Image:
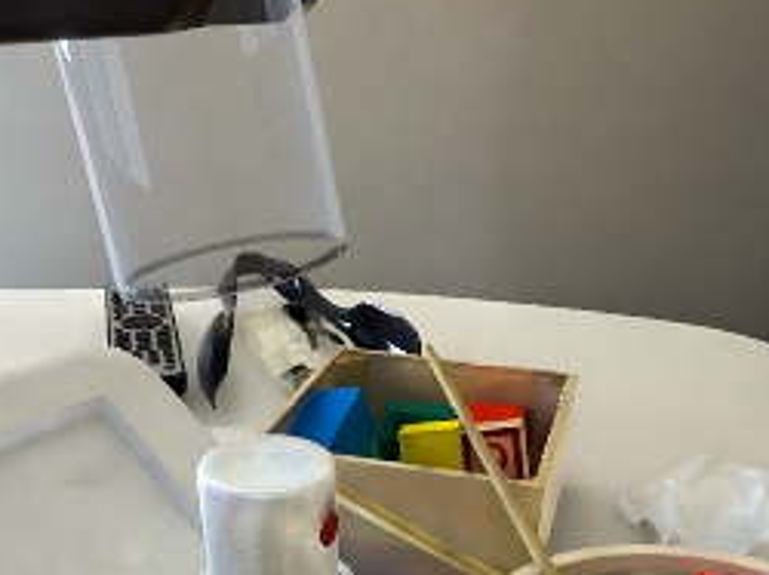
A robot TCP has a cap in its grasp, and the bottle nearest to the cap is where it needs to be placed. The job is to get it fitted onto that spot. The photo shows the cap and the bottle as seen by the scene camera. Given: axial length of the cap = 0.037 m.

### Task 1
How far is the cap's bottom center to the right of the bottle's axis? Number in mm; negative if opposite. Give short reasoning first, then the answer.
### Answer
Bottom at (233, 267), bottle at (266, 461)
Gap along the axis ≈ 23.1 mm
Pushed straight on, it lands at (246, 475)
Its miss has a component of 20.7 px left
Scale that way ≈ 8.8 px/mm
Offset = 20.7 / 8.8 = 2.4 mm
Final answer: -2.4
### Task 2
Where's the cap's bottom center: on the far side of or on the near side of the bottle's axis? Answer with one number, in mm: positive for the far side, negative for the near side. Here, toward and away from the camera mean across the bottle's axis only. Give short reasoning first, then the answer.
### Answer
Bottom at (233, 267), bottle at (266, 461)
Gap along the axis ≈ 23.1 mm
Pushed straight on, it lands at (246, 475)
Its miss has a component of 13.7 px to the near side
Scale that way ≈ 3.97 px/mm
Offset = 13.7 / 3.97 = 3.5 mm
Final answer: -3.5
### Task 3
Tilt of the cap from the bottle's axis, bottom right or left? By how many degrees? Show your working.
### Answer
Bottom at (233, 267)
20 mm back along its center line: (182, 40)
If it were straight, that would be at (219, 36)
The difference has a component of 37.4 px left
At about 11.43 px/mm, that's 37.4 / 11.43 = 3.3 mm
Its back end leans asin(3.3 / 20) = 9° that way, so its bottom points right
Final answer: Right, 9°
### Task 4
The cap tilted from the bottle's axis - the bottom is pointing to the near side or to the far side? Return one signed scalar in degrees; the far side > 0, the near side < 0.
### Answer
-3
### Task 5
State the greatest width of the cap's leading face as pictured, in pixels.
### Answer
233 px
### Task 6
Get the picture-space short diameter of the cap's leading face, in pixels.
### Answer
48 px
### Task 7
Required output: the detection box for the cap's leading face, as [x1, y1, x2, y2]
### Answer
[118, 236, 347, 304]
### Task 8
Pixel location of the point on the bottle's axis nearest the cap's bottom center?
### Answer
(256, 257)
